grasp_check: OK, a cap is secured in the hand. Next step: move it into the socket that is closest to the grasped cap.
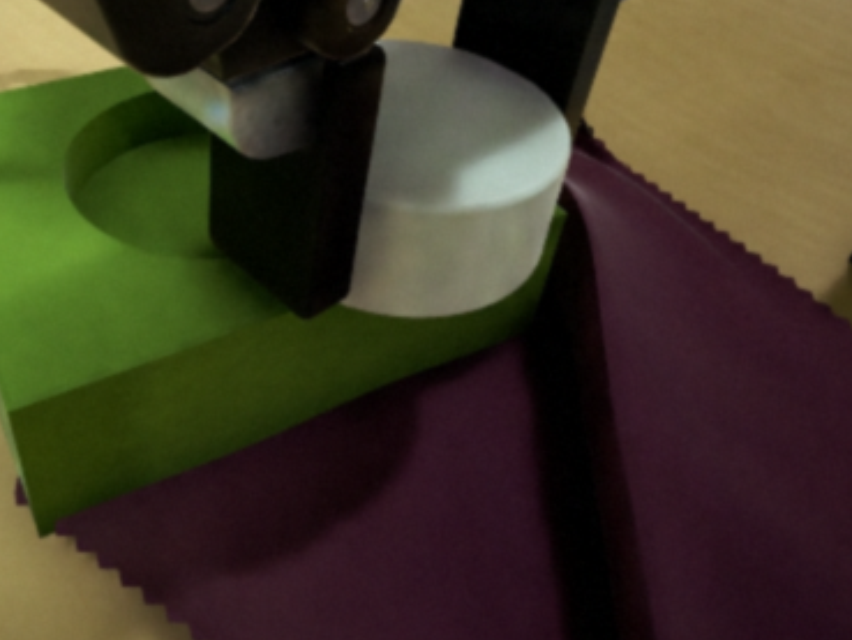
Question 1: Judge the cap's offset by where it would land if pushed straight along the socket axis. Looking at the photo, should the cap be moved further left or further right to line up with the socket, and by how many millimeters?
Further left, 29.2 mm
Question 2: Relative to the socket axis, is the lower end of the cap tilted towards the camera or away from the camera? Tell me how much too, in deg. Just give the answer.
1° towards
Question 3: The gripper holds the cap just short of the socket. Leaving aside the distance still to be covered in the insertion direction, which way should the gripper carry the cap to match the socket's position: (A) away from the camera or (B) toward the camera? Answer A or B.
A
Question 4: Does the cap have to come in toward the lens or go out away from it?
out
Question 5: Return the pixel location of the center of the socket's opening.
(213, 160)
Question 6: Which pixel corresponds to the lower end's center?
(394, 214)
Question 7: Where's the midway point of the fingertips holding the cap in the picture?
(395, 210)
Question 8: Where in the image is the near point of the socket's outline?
(192, 258)
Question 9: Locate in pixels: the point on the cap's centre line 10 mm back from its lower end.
(403, 160)
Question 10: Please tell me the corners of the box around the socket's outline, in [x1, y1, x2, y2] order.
[62, 84, 359, 259]
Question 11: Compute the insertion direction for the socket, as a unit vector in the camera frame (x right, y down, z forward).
[-0.05, 0.77, 0.63]
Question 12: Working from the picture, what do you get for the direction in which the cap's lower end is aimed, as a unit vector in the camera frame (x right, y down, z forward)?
[-0.06, 0.78, 0.62]
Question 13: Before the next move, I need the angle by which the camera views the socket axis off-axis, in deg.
54
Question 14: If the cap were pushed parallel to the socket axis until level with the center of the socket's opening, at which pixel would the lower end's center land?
(393, 220)
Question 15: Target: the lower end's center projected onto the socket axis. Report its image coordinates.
(213, 154)
